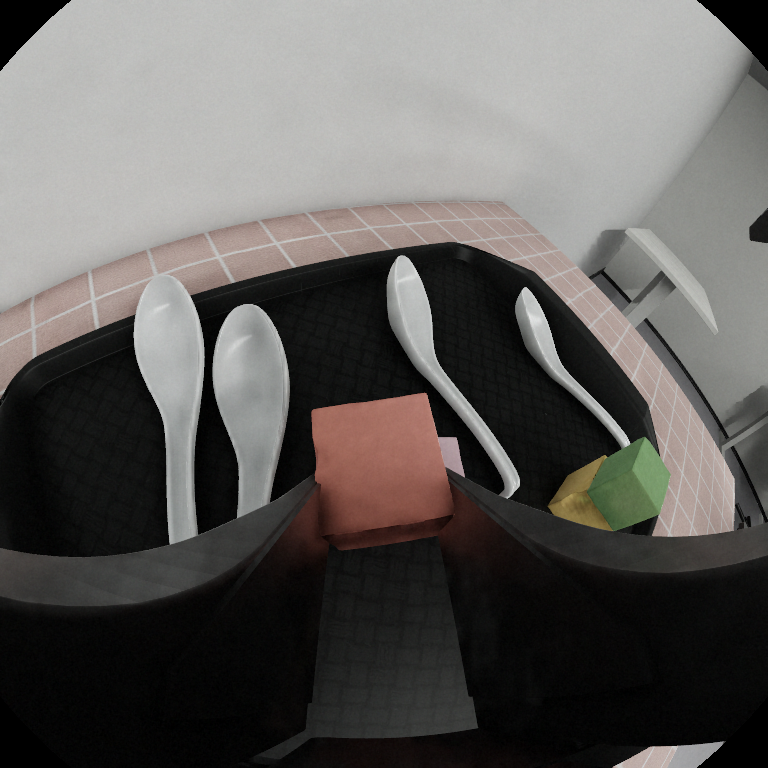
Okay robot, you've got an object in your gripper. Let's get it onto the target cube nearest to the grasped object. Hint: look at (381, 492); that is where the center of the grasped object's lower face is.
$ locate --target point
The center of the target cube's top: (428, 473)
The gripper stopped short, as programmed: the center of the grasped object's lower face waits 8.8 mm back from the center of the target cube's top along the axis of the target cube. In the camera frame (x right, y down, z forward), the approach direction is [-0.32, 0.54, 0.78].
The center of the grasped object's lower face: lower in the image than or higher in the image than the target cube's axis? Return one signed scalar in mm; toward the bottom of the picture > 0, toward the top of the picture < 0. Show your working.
Leading end at (381, 492), target cube at (428, 473)
Gap along the axis ≈ 8.8 mm
Pushed straight on, it lands at (374, 498)
Its miss has a component of 30.4 px toward the bottom of the picture
Scale that way ≈ 2.48 px/mm
Offset = 30.4 / 2.48 = 12.3 mm
Answer: +12.3
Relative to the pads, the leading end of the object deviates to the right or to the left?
right
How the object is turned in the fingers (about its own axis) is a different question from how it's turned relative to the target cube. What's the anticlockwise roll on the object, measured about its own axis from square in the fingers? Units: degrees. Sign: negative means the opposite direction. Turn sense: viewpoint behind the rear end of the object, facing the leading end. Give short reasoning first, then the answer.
Across its leading end, its midline runs from (333, 499) to (430, 484)
Square in the fingers, that would run from (333, 493) to (431, 490)
So it's rolled about 7° anticlockwise
Answer: +7
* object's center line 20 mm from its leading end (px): (379, 473)
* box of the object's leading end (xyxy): [328, 437, 441, 551]
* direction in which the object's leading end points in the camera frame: [0.03, 0.56, 0.83]
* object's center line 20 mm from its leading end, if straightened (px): (403, 474)
